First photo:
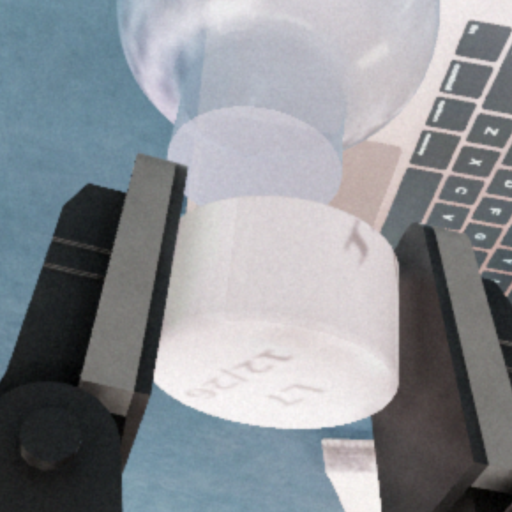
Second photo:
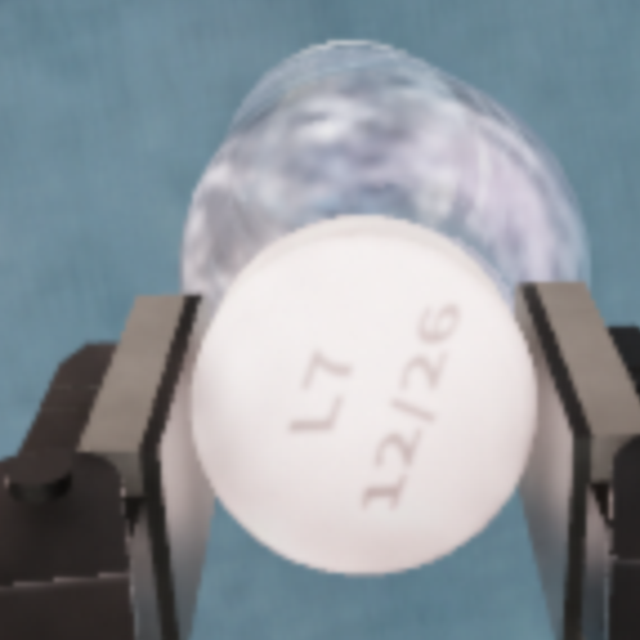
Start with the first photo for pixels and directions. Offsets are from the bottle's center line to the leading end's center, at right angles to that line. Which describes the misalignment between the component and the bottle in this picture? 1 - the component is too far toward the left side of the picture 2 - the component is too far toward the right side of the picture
2
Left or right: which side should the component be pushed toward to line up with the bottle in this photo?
left
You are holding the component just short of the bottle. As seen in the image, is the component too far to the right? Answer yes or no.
Yes
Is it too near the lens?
No
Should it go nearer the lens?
Yes
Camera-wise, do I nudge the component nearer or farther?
nearer
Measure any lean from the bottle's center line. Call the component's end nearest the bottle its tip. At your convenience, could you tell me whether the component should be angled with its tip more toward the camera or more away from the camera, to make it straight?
Away
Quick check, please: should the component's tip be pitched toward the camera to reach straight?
No
